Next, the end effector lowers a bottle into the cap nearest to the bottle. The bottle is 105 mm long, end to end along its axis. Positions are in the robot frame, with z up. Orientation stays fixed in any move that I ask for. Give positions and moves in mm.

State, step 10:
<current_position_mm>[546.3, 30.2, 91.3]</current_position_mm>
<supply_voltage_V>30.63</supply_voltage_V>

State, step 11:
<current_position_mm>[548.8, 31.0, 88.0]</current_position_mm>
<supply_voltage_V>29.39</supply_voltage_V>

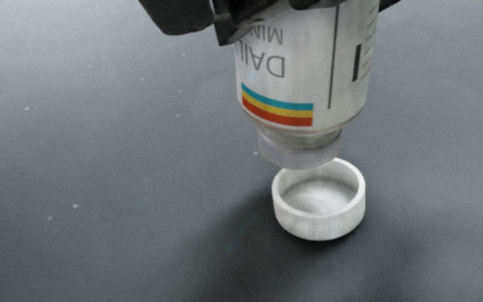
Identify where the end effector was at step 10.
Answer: [546.3, 30.2, 91.3]
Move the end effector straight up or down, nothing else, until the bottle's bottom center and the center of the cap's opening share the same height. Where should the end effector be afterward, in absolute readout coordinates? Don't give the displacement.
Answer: [548.8, 31.0, 72.2]
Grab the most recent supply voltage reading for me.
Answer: 29.39 V
